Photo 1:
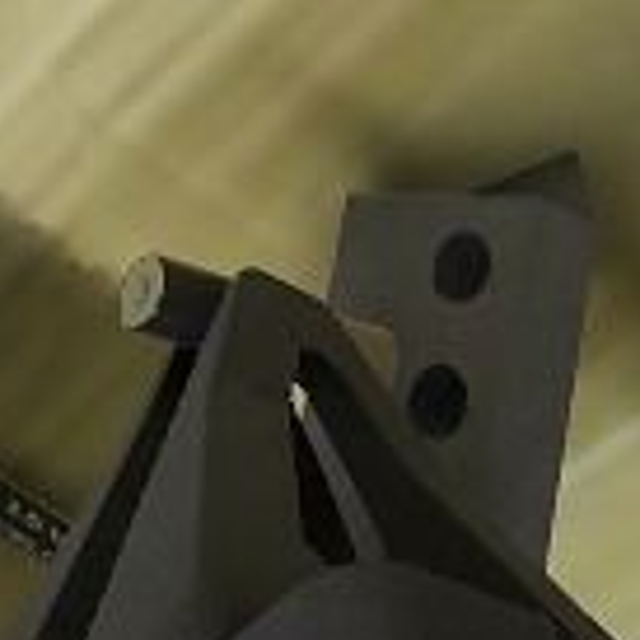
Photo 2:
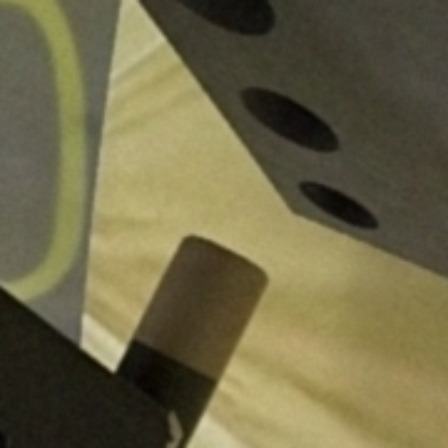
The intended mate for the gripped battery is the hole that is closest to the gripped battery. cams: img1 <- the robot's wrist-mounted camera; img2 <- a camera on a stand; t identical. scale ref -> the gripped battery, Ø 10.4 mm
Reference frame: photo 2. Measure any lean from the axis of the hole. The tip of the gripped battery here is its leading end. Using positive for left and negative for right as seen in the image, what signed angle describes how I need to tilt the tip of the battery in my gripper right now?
-2°

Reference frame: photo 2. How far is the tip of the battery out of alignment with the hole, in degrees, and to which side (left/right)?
2 degrees, left

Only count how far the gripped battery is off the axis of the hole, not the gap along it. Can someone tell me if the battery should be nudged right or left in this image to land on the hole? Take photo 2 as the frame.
It should be nudged left.

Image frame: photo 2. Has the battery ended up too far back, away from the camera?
Yes

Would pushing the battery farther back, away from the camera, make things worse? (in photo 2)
Yes

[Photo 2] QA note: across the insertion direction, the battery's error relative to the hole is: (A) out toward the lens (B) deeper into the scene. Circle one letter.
B
